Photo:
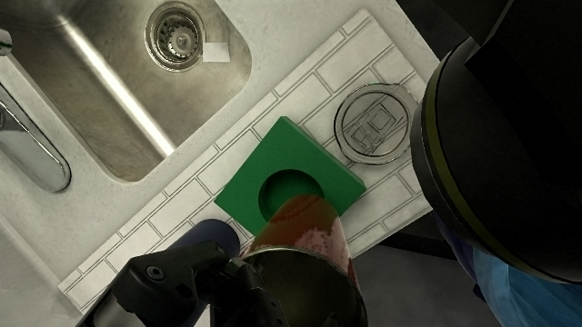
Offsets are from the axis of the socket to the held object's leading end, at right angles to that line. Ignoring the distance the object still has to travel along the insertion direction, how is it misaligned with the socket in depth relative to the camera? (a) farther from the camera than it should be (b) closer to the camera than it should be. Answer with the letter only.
a

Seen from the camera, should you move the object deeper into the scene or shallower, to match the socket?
Shallower

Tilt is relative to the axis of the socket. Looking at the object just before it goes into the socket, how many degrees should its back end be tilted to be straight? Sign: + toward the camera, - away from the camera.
-2°

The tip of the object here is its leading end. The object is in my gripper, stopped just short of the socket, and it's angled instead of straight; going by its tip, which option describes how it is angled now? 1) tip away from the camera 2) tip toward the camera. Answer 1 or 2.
1

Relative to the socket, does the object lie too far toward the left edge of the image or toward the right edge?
It lies too far toward the right edge.
